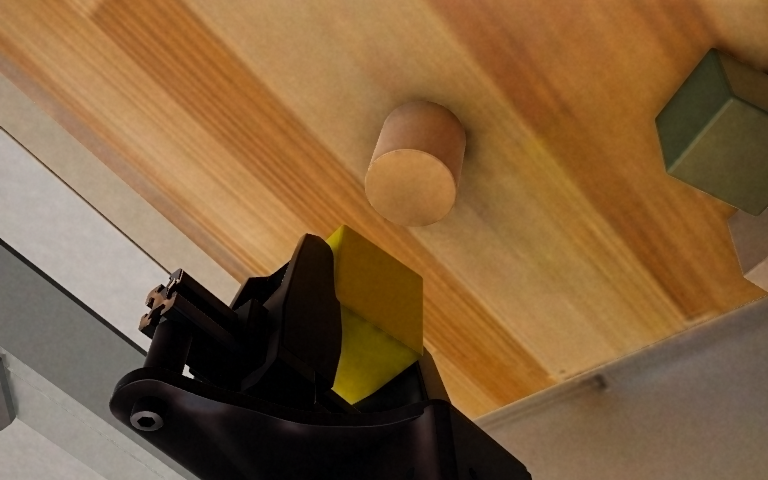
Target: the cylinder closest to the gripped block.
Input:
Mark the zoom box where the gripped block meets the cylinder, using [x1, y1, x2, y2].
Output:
[200, 110, 530, 440]
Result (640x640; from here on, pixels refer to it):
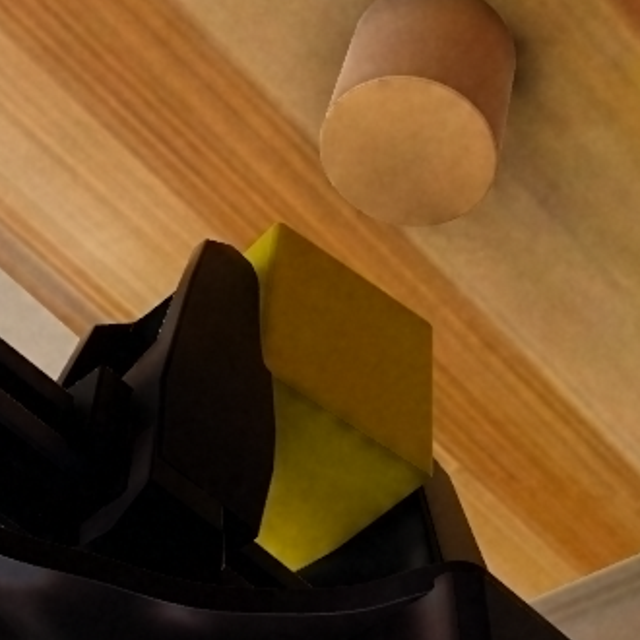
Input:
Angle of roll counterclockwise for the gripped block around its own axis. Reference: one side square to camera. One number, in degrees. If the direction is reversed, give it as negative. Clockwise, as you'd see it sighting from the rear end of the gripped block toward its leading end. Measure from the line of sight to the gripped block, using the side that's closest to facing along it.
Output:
-34
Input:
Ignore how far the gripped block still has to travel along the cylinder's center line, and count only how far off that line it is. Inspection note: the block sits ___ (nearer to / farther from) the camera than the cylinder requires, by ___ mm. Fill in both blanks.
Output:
Farther from, 9.0 mm
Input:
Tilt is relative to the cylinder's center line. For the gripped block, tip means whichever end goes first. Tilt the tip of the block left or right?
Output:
Right
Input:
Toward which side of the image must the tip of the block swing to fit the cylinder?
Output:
Right
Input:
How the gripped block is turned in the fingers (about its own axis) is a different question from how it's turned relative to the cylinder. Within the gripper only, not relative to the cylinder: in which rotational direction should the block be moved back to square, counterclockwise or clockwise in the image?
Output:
Clockwise
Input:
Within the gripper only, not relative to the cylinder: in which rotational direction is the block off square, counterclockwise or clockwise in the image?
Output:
Counterclockwise
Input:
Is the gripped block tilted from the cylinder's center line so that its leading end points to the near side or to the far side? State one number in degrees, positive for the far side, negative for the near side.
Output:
2
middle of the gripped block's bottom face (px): [291, 331]
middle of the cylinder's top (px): [407, 155]
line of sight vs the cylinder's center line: 35°
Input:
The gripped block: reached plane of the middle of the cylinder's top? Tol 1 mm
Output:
no
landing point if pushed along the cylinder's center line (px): [338, 184]
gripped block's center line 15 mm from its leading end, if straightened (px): [268, 406]
